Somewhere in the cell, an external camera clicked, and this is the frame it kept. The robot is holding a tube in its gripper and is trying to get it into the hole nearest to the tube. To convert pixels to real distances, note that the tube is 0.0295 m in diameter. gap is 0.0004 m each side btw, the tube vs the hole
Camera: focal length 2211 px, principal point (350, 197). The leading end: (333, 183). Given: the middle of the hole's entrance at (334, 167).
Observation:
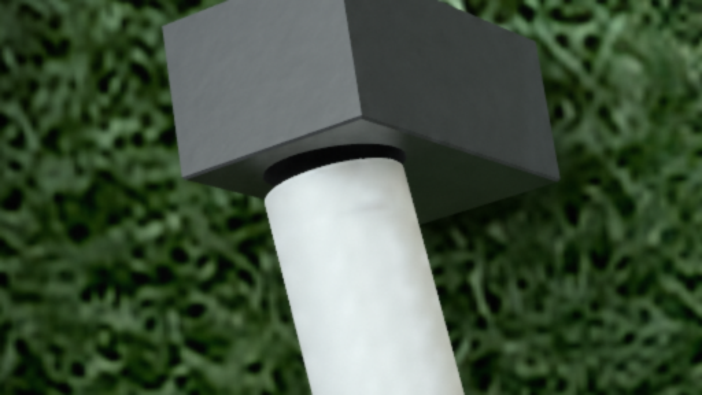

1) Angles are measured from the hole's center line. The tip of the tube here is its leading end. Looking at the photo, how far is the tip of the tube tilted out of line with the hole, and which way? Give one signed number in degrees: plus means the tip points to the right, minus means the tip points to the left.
-6°

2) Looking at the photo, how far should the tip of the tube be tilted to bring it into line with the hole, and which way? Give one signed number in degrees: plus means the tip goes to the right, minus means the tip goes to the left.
6°

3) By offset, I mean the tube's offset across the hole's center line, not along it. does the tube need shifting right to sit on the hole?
yes

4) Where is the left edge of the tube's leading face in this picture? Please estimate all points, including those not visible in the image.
(264, 201)

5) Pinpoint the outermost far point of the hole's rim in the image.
(337, 186)

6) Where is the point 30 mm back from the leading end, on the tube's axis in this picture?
(369, 321)

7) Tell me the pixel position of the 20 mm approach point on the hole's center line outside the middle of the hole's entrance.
(348, 259)

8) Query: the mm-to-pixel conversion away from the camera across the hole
1.4

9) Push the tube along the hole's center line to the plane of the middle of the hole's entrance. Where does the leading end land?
(330, 164)

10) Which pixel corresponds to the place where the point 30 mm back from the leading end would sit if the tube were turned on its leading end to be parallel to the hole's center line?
(354, 324)
